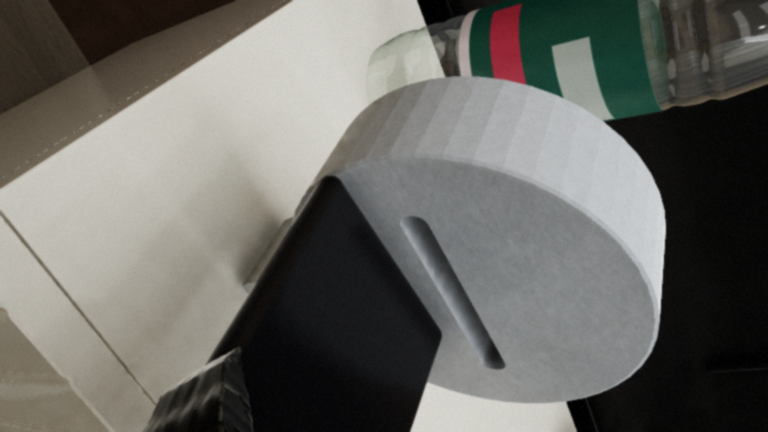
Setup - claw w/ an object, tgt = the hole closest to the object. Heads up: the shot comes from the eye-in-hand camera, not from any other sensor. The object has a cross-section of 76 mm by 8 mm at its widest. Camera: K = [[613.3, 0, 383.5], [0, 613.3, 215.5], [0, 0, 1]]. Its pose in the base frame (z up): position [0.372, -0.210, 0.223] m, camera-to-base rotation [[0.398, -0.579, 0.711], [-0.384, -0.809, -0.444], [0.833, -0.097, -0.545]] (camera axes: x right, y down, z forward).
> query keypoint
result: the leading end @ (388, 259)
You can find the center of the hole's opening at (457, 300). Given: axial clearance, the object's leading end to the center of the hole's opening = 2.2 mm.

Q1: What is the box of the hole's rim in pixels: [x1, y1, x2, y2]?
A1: [395, 214, 508, 370]
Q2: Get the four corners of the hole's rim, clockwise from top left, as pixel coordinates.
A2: (395, 217), (422, 214), (508, 370), (484, 369)
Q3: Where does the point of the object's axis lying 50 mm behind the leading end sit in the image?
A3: (328, 394)
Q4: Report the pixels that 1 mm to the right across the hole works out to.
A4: 3.0
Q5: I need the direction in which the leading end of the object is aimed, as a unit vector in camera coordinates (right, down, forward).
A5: [0.33, -0.68, 0.65]
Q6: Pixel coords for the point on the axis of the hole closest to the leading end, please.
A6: (455, 305)
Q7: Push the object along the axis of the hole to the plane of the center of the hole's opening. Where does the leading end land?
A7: (391, 255)
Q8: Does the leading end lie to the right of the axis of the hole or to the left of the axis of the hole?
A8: Left
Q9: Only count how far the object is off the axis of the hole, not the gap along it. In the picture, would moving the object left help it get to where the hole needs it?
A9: No
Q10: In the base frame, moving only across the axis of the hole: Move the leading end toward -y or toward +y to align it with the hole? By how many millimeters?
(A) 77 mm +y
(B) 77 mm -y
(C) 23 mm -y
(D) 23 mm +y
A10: C
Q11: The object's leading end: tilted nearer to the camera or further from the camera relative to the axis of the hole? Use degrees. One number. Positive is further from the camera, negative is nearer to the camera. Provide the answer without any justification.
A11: 0
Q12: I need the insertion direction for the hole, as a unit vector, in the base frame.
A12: [0.99, 0.13, 0.00]
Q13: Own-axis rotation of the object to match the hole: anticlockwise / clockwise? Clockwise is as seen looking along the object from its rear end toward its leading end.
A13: Clockwise
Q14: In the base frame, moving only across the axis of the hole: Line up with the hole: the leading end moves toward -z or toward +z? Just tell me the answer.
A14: +z
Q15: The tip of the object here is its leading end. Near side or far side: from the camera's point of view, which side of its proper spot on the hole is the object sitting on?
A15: Near side
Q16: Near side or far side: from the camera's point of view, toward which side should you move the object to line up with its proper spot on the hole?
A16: Far side
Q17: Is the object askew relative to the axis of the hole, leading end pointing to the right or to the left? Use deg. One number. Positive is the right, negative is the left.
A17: -1
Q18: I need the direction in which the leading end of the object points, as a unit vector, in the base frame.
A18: [0.99, 0.13, -0.01]
